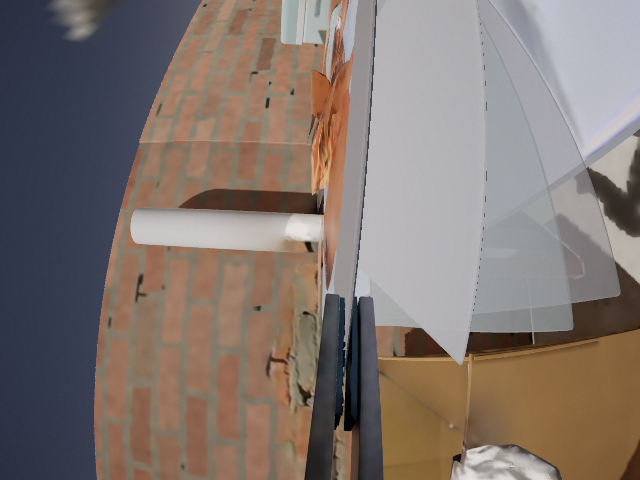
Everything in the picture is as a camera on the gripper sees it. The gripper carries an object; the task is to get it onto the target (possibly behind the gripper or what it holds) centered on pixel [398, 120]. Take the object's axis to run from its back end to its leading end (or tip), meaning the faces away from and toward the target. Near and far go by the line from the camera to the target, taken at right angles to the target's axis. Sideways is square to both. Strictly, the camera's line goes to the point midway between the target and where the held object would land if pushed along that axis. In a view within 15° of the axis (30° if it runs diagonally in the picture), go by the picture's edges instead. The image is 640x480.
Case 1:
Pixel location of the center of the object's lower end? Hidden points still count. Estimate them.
(357, 120)

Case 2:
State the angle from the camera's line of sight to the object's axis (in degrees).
86.3

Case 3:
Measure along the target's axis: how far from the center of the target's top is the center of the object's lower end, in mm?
26.1 mm

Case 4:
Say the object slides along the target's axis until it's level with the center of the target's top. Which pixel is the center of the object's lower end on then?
(398, 124)

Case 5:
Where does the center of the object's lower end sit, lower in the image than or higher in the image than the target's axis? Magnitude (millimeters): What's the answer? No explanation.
3.0 mm lower

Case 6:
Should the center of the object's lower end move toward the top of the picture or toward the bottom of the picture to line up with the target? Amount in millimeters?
3.0 mm up

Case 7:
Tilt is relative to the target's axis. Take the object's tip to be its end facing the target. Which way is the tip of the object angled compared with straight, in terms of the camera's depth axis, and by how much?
Toward the camera, 6.0°

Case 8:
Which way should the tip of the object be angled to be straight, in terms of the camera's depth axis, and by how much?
Away from the camera, 6.0°

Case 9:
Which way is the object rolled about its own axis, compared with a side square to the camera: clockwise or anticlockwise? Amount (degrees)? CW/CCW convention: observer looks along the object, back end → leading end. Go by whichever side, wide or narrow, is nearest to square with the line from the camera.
14.5° anticlockwise
